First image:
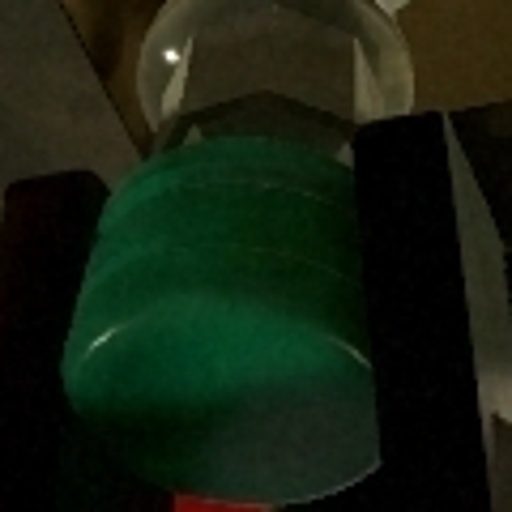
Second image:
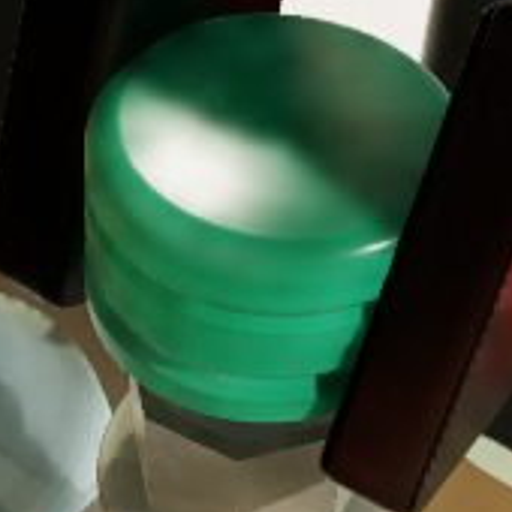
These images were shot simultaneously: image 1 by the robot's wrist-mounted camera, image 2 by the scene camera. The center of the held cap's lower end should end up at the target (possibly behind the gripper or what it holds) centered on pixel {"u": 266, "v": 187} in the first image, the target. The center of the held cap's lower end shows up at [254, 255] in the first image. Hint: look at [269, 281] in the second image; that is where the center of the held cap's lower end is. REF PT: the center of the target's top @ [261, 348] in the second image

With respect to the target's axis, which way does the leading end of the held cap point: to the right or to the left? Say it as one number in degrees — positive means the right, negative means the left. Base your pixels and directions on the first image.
+1.7

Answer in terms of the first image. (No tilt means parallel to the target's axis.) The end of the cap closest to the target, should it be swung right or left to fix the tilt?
It should be swung left.

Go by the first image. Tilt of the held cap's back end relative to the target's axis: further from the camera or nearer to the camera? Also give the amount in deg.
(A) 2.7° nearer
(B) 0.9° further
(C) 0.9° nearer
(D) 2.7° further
D

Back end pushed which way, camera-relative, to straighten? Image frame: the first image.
Toward the camera.
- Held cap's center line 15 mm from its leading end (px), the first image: [234, 399]
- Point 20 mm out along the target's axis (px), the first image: [250, 357]
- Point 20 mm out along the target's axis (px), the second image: [267, 171]
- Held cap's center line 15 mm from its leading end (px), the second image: [287, 137]
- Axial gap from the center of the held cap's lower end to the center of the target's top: 0.8 cm
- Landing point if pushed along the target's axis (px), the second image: [267, 350]
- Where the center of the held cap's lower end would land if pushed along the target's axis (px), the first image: [261, 189]
